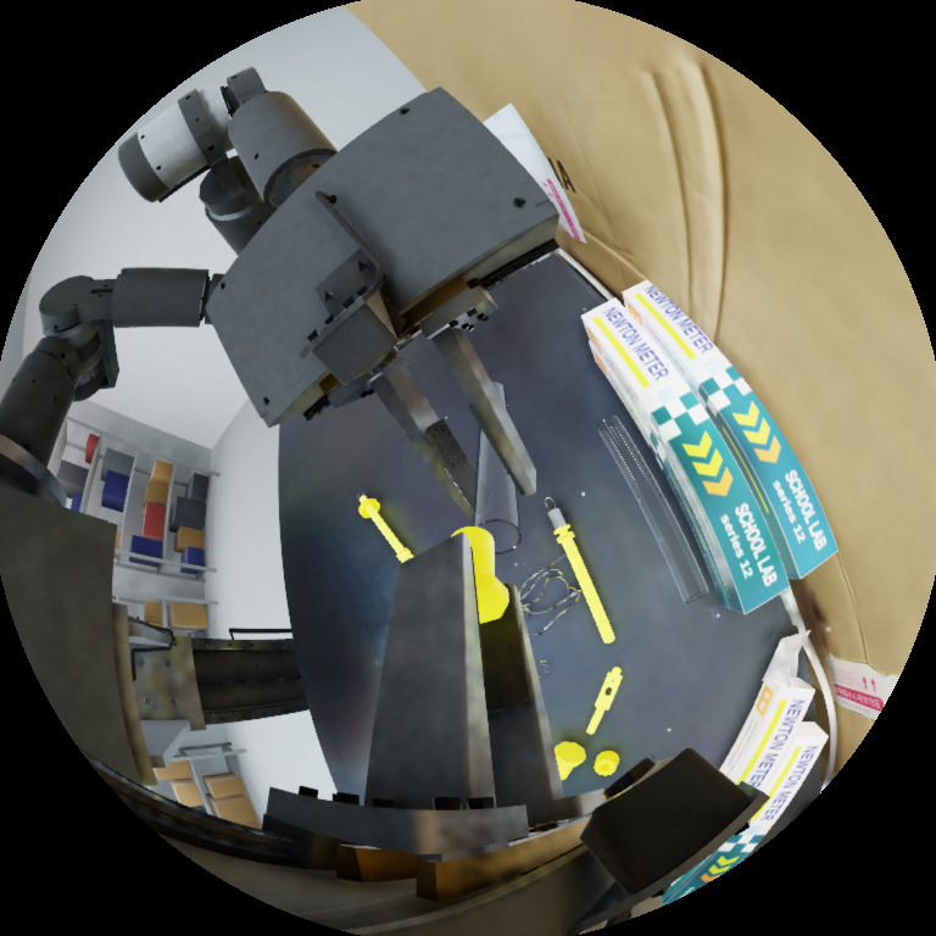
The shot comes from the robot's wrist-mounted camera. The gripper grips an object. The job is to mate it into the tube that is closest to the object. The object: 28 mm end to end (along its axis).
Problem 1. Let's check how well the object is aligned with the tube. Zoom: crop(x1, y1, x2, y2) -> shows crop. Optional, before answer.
crop(420, 460, 560, 600)
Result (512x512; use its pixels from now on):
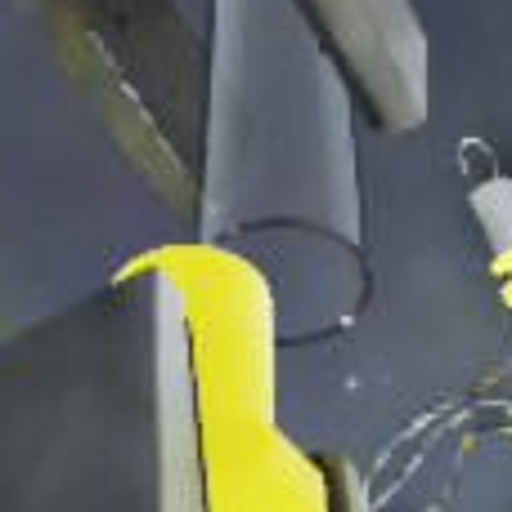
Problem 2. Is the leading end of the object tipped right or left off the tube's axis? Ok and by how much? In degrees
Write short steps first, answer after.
Leading end at (190, 298)
10 mm back along its center line: (186, 374)
If it were straight, that would be at (185, 374)
The difference has a component of 1.3 px right
At about 10.6 px/mm, that's 1.3 / 10.6 = 0.1 mm
Its back end leans asin(0.1 / 10) = 1° that way, so its leading end points left
=> left, 1°
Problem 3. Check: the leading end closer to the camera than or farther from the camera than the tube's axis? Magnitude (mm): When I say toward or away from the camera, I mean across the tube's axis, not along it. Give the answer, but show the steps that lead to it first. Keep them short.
Leading end at (190, 298), tube at (280, 288)
Gap along the axis ≈ 1.4 mm
Pushed straight in, it lands at (191, 288)
Its miss has a component of 2.5 px farther from the camera
Scale that way ≈ 6.69 px/mm
Offset = 2.5 / 6.69 = 0.4 mm
=> farther, 0.4 mm
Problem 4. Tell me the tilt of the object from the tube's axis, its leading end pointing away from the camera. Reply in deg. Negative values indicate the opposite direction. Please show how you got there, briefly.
Leading end at (190, 298)
10 mm back along its center line: (186, 374)
If it were straight, that would be at (185, 374)
The difference has a component of 0.3 px closer to the camera
At about 6.55 px/mm, that's 0.3 / 6.55 = 0.0 mm
Its back end leans asin(0.0 / 10) = 0° that way
=> 0
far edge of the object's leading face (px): (190, 350)
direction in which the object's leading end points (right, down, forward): [0.04, -0.56, 0.82]
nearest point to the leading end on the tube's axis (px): (280, 298)
